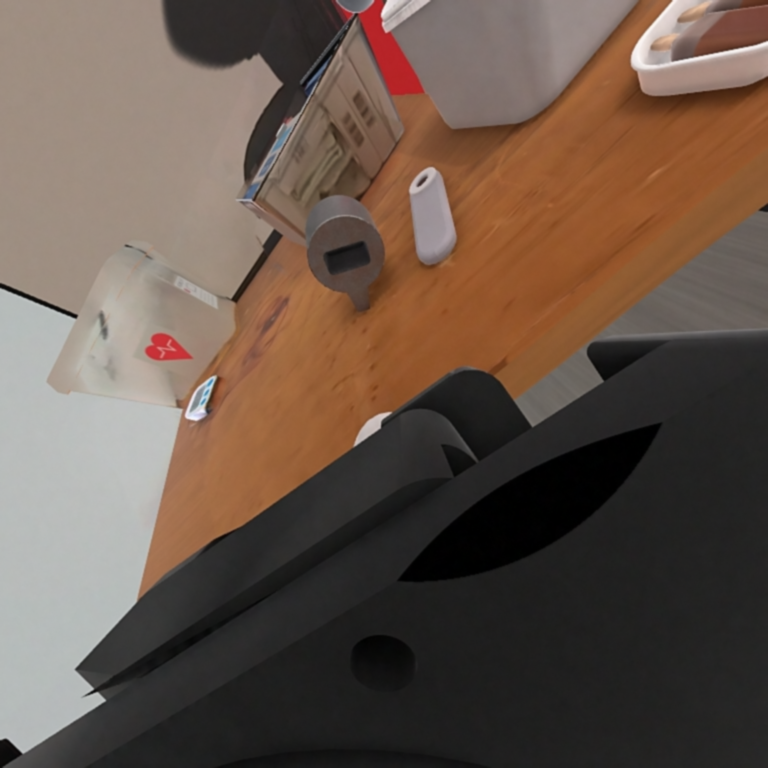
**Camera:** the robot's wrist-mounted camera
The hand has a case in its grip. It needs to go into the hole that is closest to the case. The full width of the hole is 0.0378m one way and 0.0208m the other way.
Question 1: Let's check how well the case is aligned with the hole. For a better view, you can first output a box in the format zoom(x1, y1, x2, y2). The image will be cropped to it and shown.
zoom(220, 160, 510, 450)
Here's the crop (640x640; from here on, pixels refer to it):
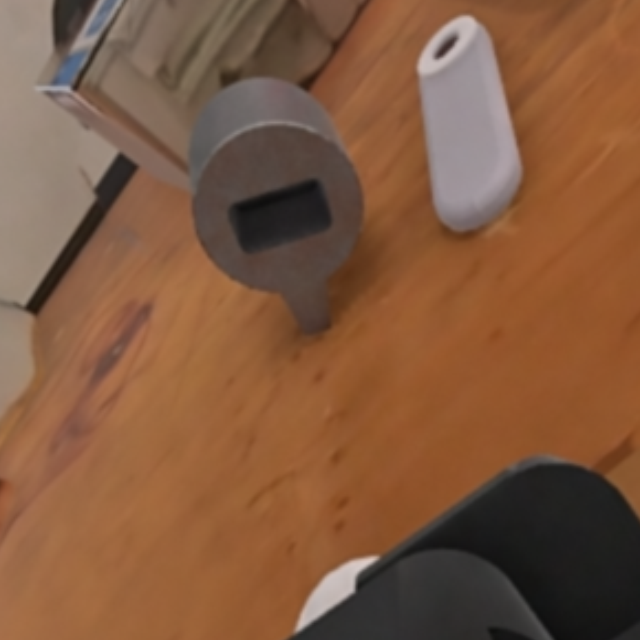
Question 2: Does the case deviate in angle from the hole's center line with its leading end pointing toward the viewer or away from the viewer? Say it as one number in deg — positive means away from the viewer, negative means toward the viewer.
-12
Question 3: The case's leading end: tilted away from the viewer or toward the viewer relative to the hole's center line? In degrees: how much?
12 degrees toward
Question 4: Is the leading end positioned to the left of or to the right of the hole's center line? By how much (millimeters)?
7.7 mm left
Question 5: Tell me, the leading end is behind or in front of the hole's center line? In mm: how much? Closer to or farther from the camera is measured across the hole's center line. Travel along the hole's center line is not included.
0.6 mm behind
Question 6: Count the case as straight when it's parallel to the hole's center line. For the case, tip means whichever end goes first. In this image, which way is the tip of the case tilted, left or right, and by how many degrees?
Left, 16 degrees
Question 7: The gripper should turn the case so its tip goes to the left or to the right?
So the tip goes to the right.
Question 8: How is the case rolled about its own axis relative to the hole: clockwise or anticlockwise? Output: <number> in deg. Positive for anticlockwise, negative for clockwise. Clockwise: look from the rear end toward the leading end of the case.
-27
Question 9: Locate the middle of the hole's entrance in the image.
(281, 217)
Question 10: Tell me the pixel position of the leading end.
(339, 574)
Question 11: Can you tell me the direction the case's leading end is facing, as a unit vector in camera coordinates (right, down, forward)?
[-0.49, -0.78, 0.38]
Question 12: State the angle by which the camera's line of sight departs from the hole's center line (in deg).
27
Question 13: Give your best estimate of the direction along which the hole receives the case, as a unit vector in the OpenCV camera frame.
[-0.21, -0.78, 0.59]
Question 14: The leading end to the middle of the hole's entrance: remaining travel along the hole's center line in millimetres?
155.7 mm
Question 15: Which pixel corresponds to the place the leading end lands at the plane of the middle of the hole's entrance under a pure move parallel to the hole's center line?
(261, 223)
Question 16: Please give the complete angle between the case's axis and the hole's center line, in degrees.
20
